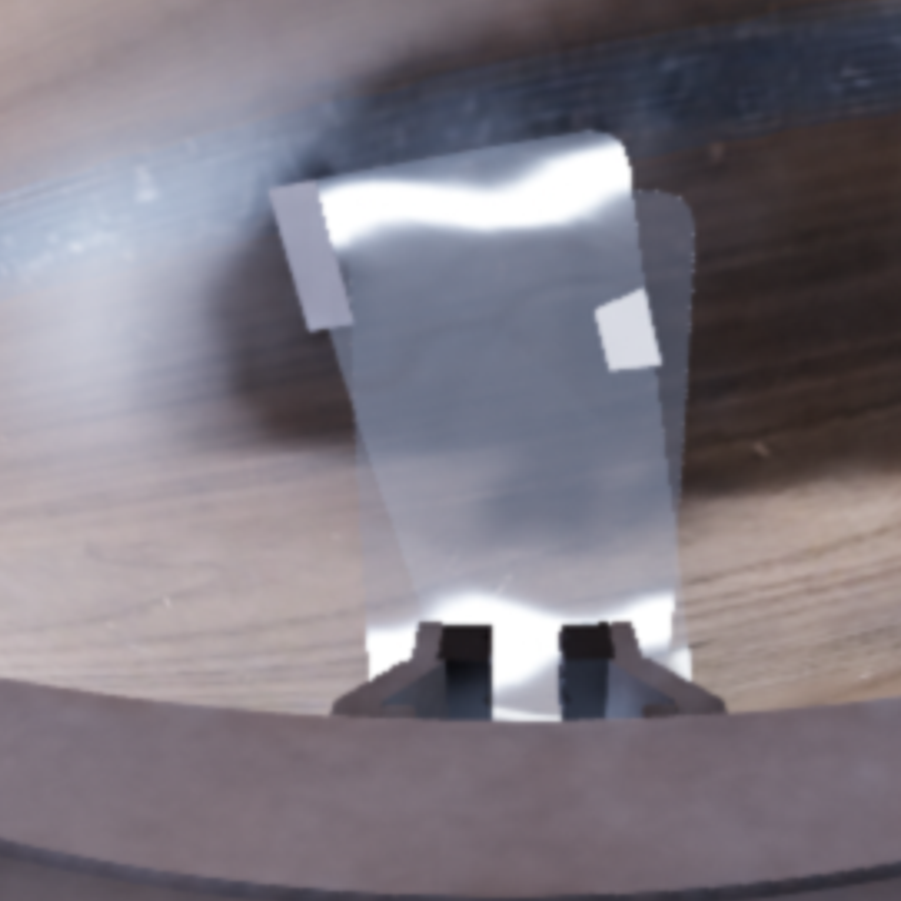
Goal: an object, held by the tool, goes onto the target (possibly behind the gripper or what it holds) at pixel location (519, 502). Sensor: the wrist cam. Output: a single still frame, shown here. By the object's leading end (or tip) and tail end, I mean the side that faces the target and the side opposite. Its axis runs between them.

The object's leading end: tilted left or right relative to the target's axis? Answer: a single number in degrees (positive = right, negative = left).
0

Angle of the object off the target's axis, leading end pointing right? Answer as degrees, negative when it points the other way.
0

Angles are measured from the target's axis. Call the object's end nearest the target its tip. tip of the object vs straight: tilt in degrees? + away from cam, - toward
+15°

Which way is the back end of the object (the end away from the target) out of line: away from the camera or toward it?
Toward it

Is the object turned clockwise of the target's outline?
Yes.

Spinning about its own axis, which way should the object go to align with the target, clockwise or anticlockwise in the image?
It should go anticlockwise.
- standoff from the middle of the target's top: 22.2 mm
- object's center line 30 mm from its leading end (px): (519, 674)
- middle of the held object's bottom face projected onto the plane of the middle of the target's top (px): (518, 516)
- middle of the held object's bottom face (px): (518, 588)
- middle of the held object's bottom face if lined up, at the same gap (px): (519, 574)
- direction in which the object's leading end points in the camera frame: [-0.04, -0.18, 0.98]

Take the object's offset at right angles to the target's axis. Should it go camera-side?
Yes.

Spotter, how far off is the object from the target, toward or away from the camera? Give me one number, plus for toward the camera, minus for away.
-3.6 mm
